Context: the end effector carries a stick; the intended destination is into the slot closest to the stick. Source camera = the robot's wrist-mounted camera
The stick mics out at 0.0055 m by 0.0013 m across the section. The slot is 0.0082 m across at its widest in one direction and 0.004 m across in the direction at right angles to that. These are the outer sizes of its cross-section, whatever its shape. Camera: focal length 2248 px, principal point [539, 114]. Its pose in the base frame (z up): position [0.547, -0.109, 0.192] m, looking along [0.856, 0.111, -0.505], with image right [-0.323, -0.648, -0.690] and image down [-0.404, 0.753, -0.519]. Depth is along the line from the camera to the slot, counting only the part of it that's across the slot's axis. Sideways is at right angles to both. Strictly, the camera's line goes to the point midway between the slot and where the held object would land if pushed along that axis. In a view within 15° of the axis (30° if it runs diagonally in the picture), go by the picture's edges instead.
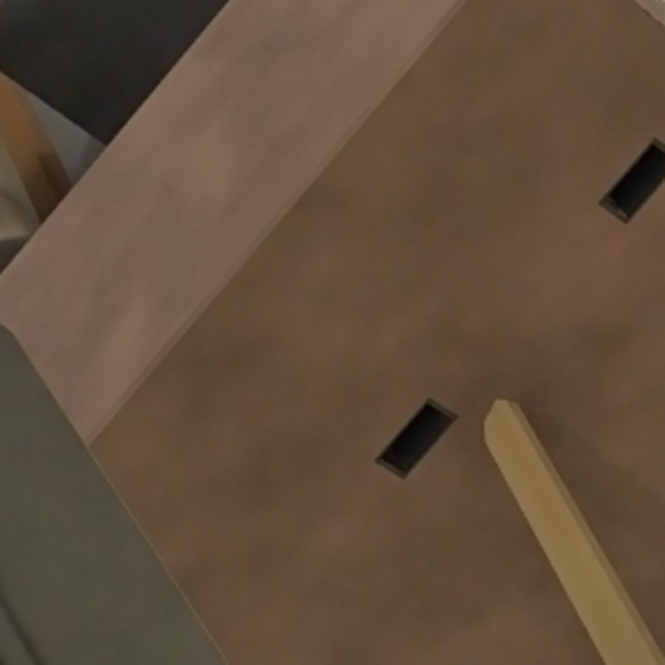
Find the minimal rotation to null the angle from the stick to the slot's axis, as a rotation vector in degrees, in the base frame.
[0, 1, 2]
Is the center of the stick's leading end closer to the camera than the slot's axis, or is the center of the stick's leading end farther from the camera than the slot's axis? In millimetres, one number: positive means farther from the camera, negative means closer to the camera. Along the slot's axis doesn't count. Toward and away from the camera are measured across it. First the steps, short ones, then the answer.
Leading end at [495, 411], slot at [416, 438]
Gap along the axis ≈ 5.1 mm
Pushed straight in, it lands at [481, 388]
Its miss has a component of 11.9 px closer to the camera
Scale that way ≈ 7.3 px/mm
Offset = 11.9 / 7.3 = 1.6 mm
Answer: -1.6
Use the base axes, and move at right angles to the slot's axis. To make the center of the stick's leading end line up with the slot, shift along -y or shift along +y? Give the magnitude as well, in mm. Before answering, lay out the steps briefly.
Move right ≈ -9.0 mm, along [0.00, -0.92, -0.40]
Move farther from the camera ≈ 1.6 mm, along [0.00, 0.40, -0.92]
y: -9.0 × -0.92 + 1.6 × 0.4 = 8.9 mm
Answer: +y, 8.9 mm
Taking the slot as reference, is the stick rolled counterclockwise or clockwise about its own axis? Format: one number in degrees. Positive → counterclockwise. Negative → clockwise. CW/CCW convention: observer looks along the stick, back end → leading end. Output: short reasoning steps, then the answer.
Across its leading end, its midline runs from [486, 429] to [504, 393]
Matched to the slot, that would run from [481, 427] to [509, 396]
So it's rolled about 17° counterclockwise
Answer: +17
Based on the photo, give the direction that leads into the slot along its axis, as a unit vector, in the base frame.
[1.00, 0.00, 0.00]
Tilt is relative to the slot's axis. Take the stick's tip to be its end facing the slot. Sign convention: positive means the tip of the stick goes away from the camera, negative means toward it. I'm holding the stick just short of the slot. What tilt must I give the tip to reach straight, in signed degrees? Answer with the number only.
2
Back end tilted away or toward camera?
away
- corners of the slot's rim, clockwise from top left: [427, 403], [453, 419], [405, 474], [379, 458]
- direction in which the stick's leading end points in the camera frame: [-0.32, -0.44, 0.84]
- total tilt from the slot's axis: 2°
